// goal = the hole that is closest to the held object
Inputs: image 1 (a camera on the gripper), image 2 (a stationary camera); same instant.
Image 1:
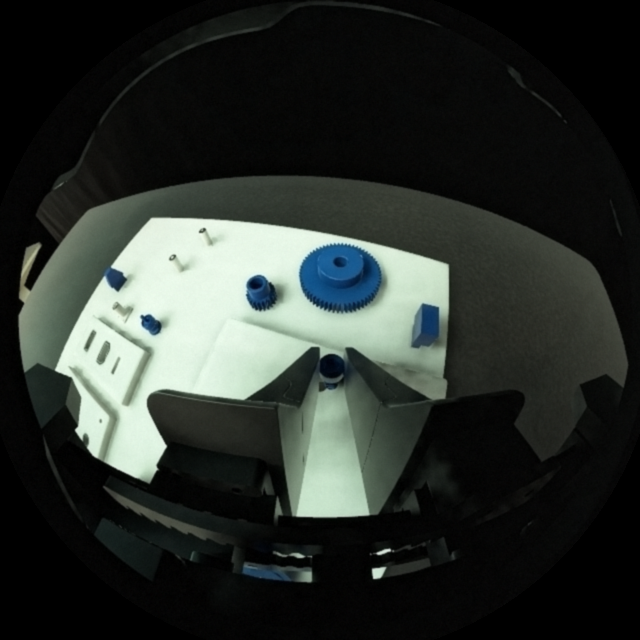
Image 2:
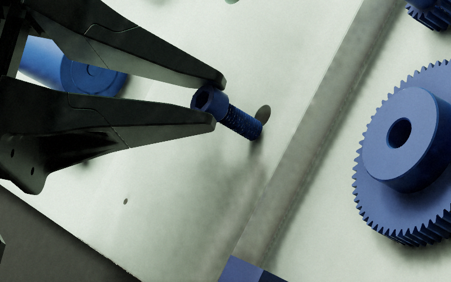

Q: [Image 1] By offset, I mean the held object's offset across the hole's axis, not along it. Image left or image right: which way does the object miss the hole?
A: Image right
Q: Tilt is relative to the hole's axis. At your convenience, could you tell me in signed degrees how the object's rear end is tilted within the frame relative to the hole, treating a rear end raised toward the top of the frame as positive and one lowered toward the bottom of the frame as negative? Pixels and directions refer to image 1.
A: +4°
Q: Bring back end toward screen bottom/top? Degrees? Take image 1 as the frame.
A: Toward screen bottom, 4°
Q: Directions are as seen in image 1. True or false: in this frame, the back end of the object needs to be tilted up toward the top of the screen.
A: False
